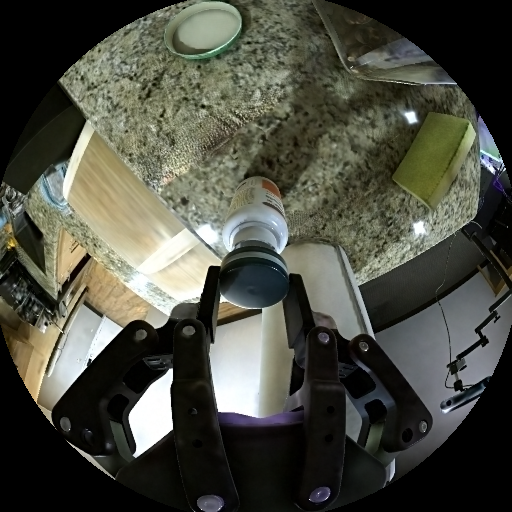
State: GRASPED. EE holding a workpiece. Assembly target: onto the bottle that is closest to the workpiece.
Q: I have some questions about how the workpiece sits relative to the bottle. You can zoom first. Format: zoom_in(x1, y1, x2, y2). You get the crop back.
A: zoom_in(190, 220, 310, 340)
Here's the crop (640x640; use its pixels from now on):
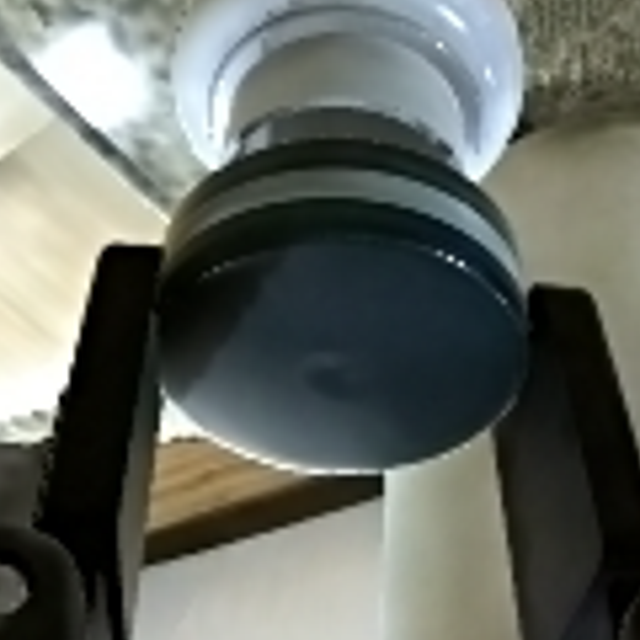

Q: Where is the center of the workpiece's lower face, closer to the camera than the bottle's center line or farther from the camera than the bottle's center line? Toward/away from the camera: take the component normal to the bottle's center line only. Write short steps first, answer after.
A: Leading end at (340, 279), bottle at (340, 202)
Gap along the axis ≈ 14.6 mm
Pushed straight on, it lands at (345, 192)
Its miss has a component of 9.6 px closer to the camera
Scale that way ≈ 6.11 px/mm
Offset = 9.6 / 6.11 = 1.6 mm
Answer: Closer

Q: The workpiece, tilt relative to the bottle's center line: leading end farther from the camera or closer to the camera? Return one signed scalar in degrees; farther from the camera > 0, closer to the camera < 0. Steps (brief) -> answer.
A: If it were straight, the workpiece would be seen about 46° from end-on
It's seen about 45° from end-on
Its back end leans 46 - 45 = 1° closer to the camera, so its leading end points farther from the camera
Answer: 1

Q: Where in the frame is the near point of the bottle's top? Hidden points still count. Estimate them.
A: (346, 96)

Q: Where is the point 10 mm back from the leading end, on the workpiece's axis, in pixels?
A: (336, 347)

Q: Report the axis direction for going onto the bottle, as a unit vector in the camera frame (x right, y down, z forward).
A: [0.03, -0.66, 0.75]

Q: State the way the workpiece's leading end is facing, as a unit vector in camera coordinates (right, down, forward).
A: [0.03, -0.65, 0.76]

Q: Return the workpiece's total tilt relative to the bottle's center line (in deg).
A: 1°
